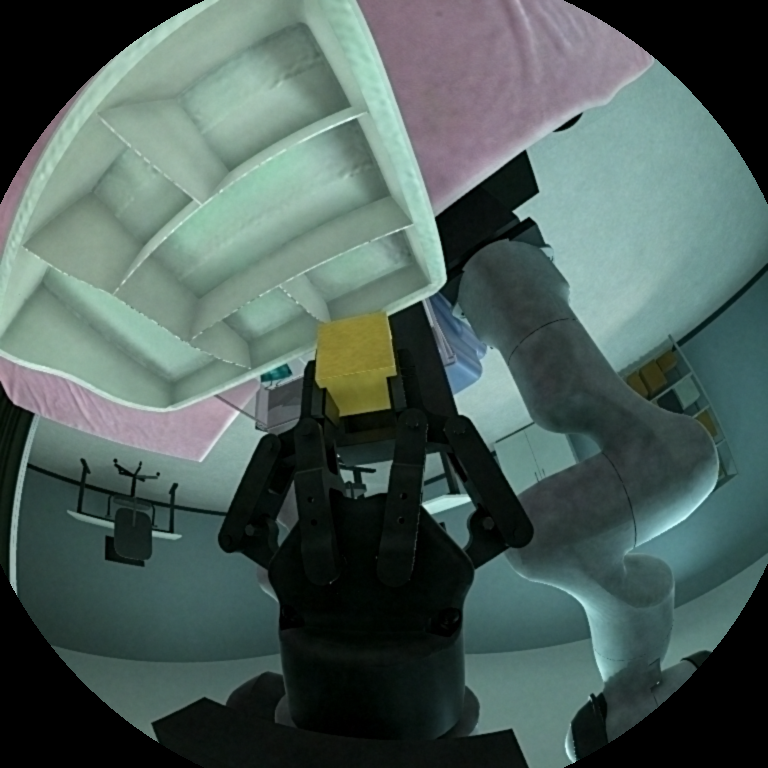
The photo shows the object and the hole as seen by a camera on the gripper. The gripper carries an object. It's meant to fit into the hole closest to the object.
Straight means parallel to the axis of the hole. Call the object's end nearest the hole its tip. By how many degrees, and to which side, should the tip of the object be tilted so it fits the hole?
5° to the left
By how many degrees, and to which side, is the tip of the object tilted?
5° to the right
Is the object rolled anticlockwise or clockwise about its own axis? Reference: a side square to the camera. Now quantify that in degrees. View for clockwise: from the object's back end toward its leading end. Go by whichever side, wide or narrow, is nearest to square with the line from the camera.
Clockwise, 13°
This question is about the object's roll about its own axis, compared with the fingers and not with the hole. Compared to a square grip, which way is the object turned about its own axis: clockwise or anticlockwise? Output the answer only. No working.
Anticlockwise
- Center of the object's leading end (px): [367, 384]
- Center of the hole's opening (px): [372, 401]
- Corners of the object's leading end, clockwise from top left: [337, 365], [395, 354], [403, 406], [337, 417]
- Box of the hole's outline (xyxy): [341, 373, 407, 433]
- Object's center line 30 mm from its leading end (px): [355, 350]
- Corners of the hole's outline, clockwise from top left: [341, 381], [397, 373], [407, 424], [345, 433]
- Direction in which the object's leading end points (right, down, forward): [0.15, 0.54, 0.83]
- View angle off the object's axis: 35°
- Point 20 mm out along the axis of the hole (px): [368, 384]
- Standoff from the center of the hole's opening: 20.0 mm
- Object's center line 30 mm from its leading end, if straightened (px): [360, 350]
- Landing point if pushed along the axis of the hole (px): [371, 401]
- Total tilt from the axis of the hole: 5°
